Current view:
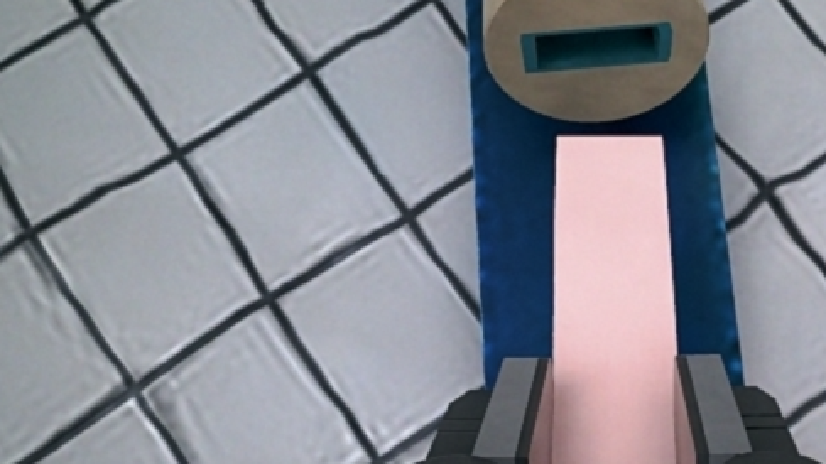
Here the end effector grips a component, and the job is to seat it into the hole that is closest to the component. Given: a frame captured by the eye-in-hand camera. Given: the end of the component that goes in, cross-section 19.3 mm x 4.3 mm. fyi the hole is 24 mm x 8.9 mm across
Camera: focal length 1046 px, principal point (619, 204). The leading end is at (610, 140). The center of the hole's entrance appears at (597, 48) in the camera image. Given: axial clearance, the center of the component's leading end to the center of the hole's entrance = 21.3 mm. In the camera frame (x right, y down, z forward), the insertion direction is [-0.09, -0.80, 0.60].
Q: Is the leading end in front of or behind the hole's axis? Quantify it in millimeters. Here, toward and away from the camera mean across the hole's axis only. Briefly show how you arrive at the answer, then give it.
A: Leading end at (610, 140), hole at (597, 48)
Gap along the axis ≈ 21.3 mm
Pushed straight in, it lands at (601, 56)
Its miss has a component of 8.4 px away from the viewer
Scale that way ≈ 3.74 px/mm
Offset = 8.4 / 3.74 = 2.2 mm
Answer: 2.2 mm behind
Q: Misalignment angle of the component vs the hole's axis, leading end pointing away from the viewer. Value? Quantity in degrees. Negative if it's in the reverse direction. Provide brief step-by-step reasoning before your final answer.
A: Leading end at (610, 140)
50 mm back along its center line: (613, 407)
If it were straight, that would be at (636, 392)
The difference has a component of 15.5 px away from the viewer
At about 2.91 px/mm, that's 15.5 / 2.91 = 5.3 mm
Its rear end leans asin(5.3 / 50) = 6° that way, so its leading end points toward the viewer
Answer: -6
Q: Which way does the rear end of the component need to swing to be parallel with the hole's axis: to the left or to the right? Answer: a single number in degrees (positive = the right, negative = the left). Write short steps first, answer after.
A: Leading end at (610, 140)
50 mm back along its center line: (613, 407)
If it were straight, that would be at (636, 392)
The difference has a component of 25.0 px to the left
At about 6.52 px/mm, that's 25.0 / 6.52 = 3.8 mm
Its rear end leans asin(3.8 / 50) = 4° that way, so its leading end points to the right
Answer: 4
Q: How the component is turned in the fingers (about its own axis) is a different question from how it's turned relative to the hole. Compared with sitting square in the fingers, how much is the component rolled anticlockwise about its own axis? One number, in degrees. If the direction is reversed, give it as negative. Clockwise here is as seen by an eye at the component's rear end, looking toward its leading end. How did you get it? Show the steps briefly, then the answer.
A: Across its leading end, its midline runs from (557, 141) to (662, 139)
Square in the fingers, that would run from (557, 141) to (662, 140)
So it's rolled about 1° anticlockwise
Answer: 1
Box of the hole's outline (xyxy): [532, 25, 660, 69]
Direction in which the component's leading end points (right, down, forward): [-0.01, -0.86, 0.51]
